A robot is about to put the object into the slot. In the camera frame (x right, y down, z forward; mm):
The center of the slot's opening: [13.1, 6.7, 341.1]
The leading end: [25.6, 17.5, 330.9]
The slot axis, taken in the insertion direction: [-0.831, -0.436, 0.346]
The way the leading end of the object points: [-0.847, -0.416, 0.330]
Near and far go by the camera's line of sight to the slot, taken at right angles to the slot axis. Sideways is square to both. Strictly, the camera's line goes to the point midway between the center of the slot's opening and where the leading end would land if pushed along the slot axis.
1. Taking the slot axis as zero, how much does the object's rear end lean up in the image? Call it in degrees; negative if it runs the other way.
1
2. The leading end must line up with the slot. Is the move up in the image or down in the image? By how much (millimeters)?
3.8 mm up
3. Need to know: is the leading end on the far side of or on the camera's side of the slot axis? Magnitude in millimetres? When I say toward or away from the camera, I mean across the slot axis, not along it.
3.9 mm to the camera's side
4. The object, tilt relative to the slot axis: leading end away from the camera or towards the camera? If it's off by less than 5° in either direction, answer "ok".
ok
